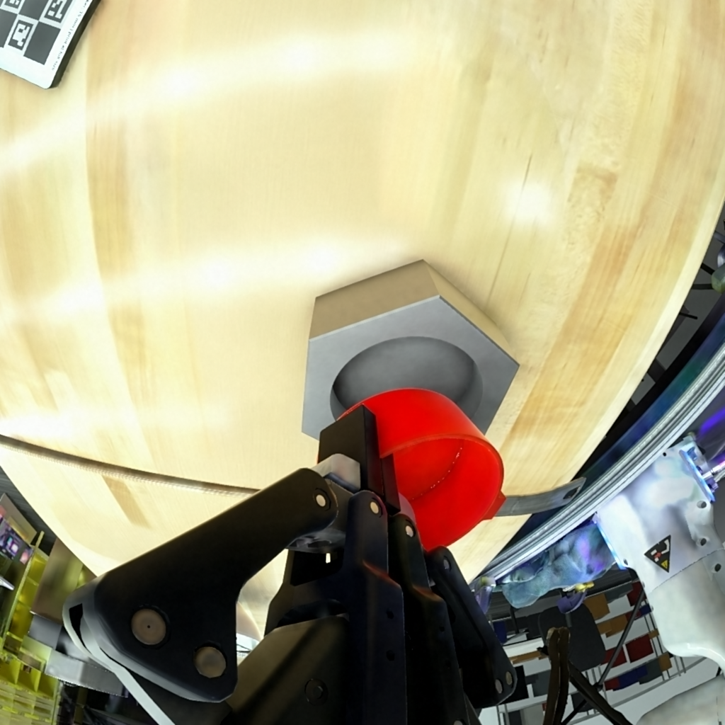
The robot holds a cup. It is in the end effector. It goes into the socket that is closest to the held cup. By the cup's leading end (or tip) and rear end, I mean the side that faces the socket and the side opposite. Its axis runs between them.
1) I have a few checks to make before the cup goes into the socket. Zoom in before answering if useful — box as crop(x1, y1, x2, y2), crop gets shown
crop(290, 220, 580, 510)
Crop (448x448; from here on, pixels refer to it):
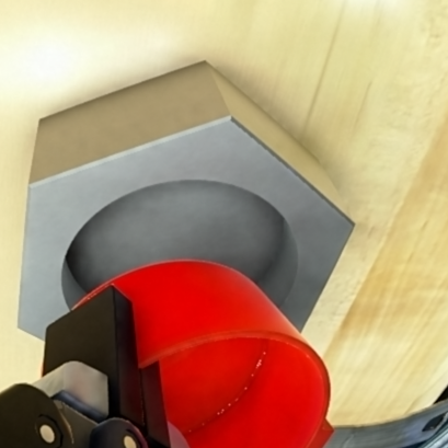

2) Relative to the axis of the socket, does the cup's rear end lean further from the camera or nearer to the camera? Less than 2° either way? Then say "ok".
Nearer

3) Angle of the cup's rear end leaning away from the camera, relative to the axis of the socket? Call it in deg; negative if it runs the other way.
-7.4

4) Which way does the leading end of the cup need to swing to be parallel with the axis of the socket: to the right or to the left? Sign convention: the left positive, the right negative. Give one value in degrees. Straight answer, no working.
-13.5

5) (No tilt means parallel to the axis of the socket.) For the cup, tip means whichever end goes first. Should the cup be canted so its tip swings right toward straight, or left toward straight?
Right

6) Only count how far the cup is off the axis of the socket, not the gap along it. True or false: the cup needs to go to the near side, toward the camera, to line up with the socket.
True

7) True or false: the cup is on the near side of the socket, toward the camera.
False
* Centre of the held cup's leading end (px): (159, 360)
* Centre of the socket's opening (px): (181, 281)
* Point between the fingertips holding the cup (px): (101, 323)
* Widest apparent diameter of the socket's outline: 239 px
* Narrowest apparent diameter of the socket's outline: 175 px
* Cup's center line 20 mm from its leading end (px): (182, 408)
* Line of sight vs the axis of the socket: 43.5°
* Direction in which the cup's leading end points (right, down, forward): [-0.24, -0.44, 0.86]
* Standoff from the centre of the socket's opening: 20.6 mm
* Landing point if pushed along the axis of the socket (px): (154, 310)
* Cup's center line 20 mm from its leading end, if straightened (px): (166, 417)
